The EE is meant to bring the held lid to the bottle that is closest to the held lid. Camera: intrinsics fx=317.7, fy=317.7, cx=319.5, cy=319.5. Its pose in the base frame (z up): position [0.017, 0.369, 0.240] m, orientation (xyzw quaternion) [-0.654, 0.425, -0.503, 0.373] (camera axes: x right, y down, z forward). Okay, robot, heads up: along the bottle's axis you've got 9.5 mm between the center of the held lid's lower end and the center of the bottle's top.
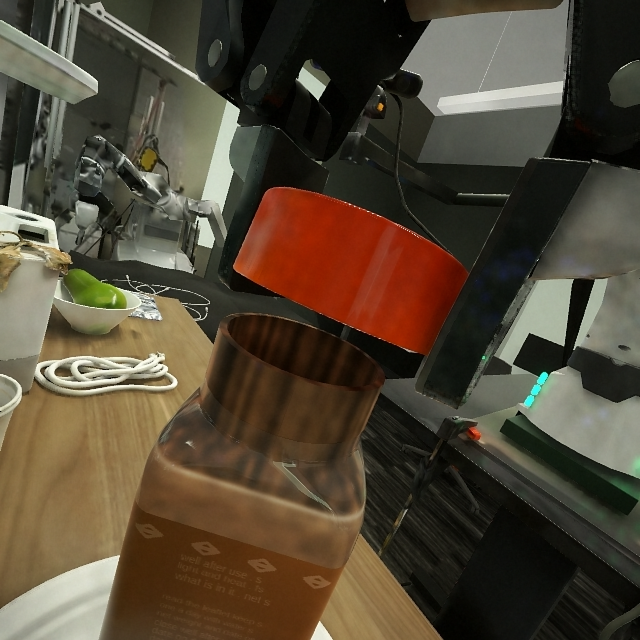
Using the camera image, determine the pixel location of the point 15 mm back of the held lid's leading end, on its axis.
(363, 244)
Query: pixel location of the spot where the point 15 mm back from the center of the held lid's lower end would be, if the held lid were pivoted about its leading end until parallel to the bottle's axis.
(359, 241)
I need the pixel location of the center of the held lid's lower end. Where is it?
(333, 310)
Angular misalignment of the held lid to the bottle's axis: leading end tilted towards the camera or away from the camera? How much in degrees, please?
Towards, 6.7 degrees
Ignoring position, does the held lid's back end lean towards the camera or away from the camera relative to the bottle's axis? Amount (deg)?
Away, 6.7 degrees
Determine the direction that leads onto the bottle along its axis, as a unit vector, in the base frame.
[0.00, 0.00, -1.00]
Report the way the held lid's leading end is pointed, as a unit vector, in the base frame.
[-0.12, 0.05, -0.99]
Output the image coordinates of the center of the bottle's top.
(305, 345)
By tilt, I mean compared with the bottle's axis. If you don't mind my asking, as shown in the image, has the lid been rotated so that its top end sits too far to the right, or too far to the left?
Its top end sits 3.2° too far to the right.
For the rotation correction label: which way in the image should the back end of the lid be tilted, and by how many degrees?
Left, 3.2°
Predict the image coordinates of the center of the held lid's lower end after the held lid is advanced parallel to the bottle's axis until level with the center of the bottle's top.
(318, 350)
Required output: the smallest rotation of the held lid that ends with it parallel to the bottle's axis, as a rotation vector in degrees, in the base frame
[-3, -7, 0]
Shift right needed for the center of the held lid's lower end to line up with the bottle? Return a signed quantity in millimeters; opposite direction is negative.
-3
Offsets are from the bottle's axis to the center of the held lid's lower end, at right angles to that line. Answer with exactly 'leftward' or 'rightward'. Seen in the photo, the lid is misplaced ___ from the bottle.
rightward
